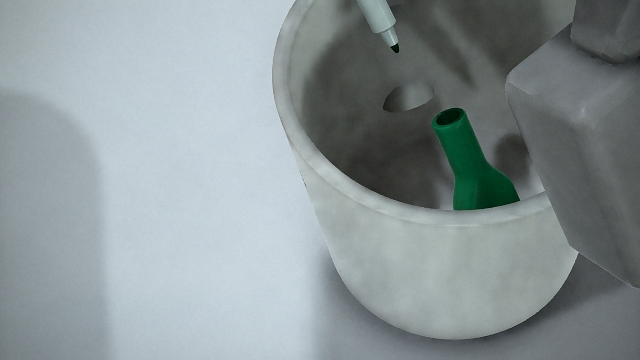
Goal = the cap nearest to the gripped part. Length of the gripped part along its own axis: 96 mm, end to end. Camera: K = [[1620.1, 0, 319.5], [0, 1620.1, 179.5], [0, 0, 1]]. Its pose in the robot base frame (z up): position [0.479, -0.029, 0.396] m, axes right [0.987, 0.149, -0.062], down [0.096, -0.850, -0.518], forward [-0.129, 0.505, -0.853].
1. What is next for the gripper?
Tilt the gripped part's tail end 3° right and 8° to the near side, pivoting on its leading end. Shift the gripped part 0.54 cm right and 0.41 cm to the far side. Then push it straight in.

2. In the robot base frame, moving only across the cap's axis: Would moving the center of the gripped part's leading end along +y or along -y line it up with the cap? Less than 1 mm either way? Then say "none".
+y

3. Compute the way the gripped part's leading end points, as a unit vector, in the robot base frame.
[0.48, -0.45, -0.76]

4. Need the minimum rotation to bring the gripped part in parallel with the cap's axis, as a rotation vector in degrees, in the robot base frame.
[6, 6, 0]

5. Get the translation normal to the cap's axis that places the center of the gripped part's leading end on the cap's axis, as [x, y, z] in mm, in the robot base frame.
[3.5, 5.8, -0.8]
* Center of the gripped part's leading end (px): (398, 52)
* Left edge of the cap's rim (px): (436, 122)
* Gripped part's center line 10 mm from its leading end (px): (381, 21)
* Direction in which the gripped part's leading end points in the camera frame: [0.45, 0.82, 0.36]
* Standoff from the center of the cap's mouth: 2.70 cm
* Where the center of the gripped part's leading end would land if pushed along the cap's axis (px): (433, 132)
